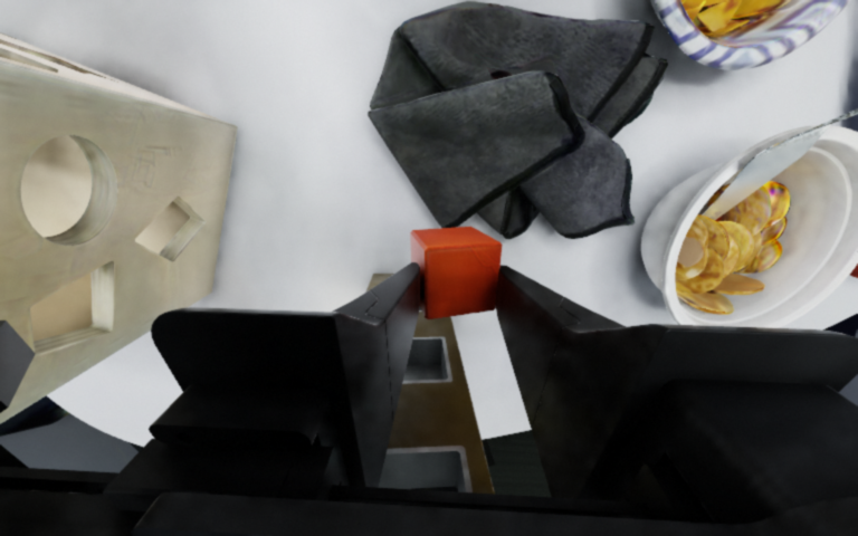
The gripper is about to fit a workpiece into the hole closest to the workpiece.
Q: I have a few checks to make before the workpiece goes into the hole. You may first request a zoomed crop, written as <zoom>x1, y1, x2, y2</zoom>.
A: <zoom>290, 190, 550, 450</zoom>
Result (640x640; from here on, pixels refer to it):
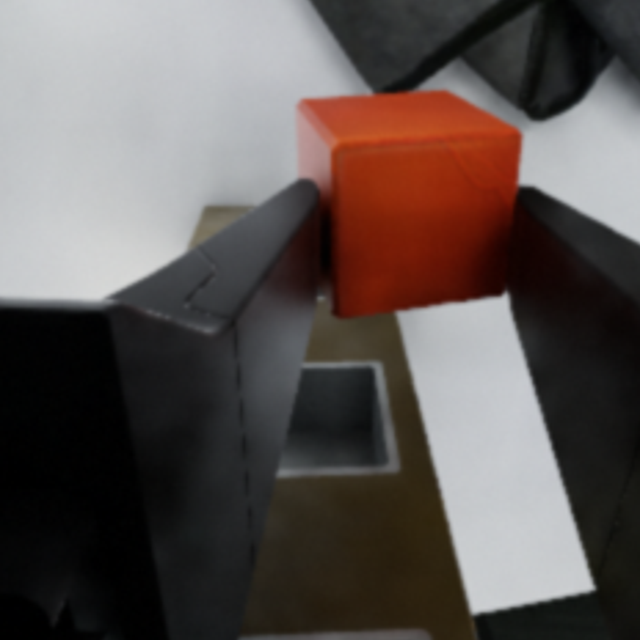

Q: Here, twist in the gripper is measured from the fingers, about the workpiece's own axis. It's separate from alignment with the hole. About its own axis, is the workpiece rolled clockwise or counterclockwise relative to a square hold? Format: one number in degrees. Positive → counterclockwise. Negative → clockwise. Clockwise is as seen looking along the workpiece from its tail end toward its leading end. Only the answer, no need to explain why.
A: 17

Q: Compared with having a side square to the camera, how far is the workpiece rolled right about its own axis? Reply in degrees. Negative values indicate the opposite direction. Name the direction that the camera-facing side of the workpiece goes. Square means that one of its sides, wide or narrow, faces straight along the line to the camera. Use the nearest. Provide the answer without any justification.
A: 19

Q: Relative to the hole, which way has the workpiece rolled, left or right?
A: right

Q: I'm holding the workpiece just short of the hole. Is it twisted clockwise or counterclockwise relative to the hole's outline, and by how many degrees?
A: Counterclockwise, 12 degrees.

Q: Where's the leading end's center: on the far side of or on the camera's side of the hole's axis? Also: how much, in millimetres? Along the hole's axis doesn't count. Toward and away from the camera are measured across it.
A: camera's side, 1.4 mm

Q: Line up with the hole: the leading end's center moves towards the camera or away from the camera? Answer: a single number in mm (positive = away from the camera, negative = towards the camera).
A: 1.4

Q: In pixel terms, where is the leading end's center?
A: [395, 269]

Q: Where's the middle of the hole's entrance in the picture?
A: [301, 412]

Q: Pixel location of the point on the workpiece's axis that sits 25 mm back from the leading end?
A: [399, 135]

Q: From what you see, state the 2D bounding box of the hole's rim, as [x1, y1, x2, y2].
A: [210, 366, 389, 471]

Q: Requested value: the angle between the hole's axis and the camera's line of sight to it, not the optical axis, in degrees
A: 52°

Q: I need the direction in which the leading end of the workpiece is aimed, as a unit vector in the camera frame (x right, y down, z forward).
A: [0.00, 0.93, 0.37]

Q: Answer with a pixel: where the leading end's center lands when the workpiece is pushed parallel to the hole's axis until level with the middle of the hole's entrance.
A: [390, 418]

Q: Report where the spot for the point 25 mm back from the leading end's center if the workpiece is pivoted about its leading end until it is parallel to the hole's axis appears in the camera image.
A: [400, 133]

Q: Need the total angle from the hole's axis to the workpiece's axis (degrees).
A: 2°
